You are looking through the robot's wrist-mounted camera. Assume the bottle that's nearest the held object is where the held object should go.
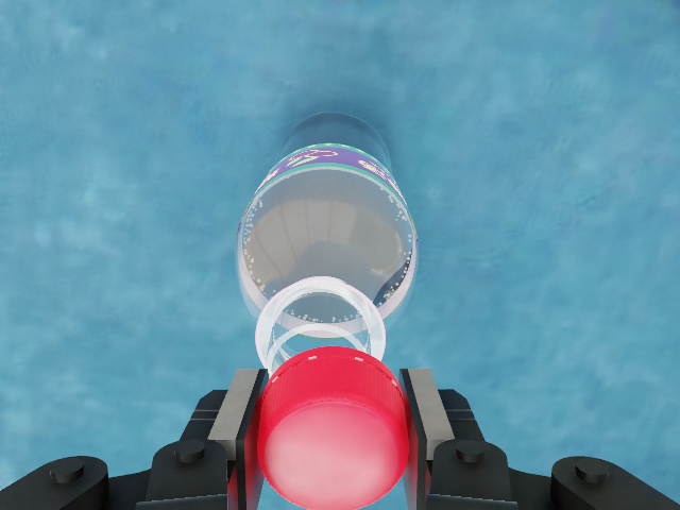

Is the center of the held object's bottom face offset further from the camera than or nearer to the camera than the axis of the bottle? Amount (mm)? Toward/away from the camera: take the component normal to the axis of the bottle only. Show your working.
Leading end at (333, 406), bottle at (318, 372)
Gap along the axis ≈ 11.2 mm
Pushed straight on, it lands at (333, 380)
Its miss has a component of 7.3 px further from the camera
Scale that way ≈ 3.82 px/mm
Offset = 7.3 / 3.82 = 1.9 mm
Answer: 1.9 mm further
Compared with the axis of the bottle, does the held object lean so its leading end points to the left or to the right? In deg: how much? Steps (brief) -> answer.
Leading end at (333, 406)
10 mm back along its center line: (333, 436)
If it were straight, that would be at (332, 433)
The difference has a component of 1.2 px to the right
At about 4.93 px/mm, that's 1.2 / 4.93 = 0.2 mm
Its rear end leans asin(0.2 / 10) = 1° that way, so its leading end points to the left
Answer: 1° left
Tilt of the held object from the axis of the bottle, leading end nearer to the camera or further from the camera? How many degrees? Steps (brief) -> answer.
If it were straight, the held object would be seen about 32° from end-on
It's seen about 36° from end-on
Its rear end leans 36 - 32 = 4° further from the camera, so its leading end points nearer to the camera
Answer: 4° nearer
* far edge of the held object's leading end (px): (329, 462)
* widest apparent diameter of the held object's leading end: 141 px
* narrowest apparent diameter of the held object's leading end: 117 px
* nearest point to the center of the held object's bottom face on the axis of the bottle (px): (316, 398)
